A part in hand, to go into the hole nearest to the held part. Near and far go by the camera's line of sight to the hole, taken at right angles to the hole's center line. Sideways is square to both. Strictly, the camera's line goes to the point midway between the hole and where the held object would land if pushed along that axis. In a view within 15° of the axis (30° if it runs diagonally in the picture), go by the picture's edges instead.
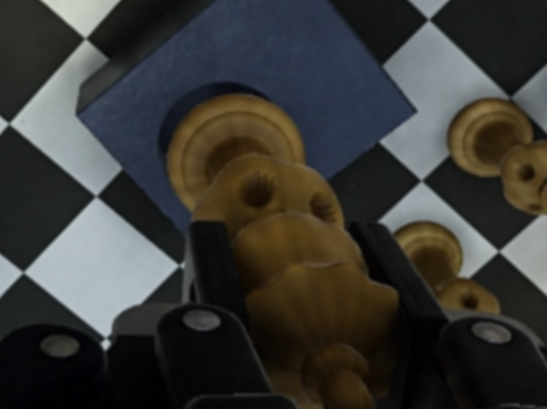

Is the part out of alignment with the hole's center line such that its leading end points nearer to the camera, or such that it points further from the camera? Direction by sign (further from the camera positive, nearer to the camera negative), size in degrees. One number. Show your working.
Leading end at (234,157)
50 mm back along its center line: (262,229)
If it were straight, that would be at (263,234)
The difference has a component of 4.8 px nearer to the camera
At about 4.45 px/mm, that's 4.8 / 4.45 = 1.1 mm
Its rear end leans asin(1.1 / 50) = 1° that way, so its leading end points further from the camera
=> 1
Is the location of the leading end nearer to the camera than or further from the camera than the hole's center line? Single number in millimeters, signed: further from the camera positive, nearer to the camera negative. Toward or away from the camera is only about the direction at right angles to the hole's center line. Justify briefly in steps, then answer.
Leading end at (234,157), hole at (222,144)
Gap along the axis ≈ 33.3 mm
Pushed straight in, it lands at (220,122)
Its miss has a component of 21.6 px nearer to the camera
Scale that way ≈ 3.21 px/mm
Offset = 21.6 / 3.21 = 6.7 mm
=> -6.7
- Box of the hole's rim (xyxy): [158, 82, 286, 204]
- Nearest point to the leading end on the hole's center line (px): (236,183)
